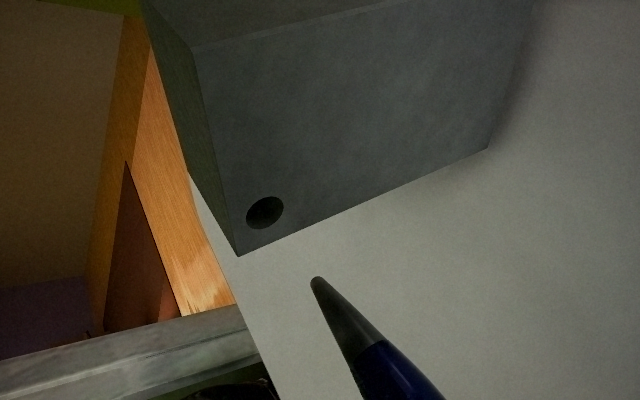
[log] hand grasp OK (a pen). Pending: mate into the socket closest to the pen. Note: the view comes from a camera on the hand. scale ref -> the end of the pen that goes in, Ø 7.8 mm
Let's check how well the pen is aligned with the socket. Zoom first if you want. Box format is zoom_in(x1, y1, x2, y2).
zoom_in(140, 100, 440, 400)
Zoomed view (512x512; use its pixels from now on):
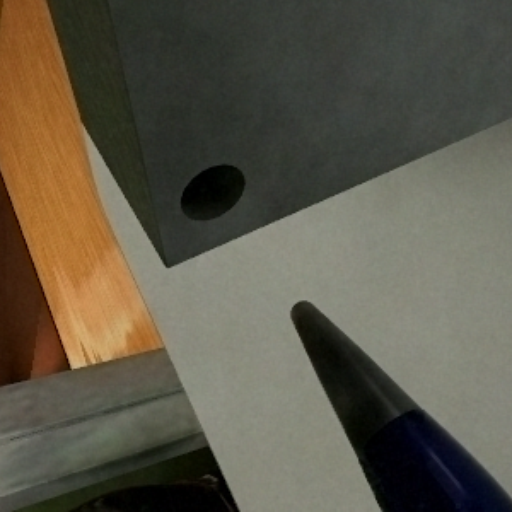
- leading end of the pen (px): (298, 307)
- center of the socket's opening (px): (213, 193)
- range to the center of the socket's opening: 9.8 cm
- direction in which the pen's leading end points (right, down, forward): [-0.52, -0.59, 0.62]
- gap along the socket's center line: 20.0 mm
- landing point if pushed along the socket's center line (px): (224, 202)
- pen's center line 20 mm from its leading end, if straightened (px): (398, 446)
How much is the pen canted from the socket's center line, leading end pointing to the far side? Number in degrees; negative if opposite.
-1
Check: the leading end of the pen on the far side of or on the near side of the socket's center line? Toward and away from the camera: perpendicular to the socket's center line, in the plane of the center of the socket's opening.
far side
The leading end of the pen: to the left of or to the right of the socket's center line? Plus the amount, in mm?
right, 0.5 mm
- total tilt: 1°
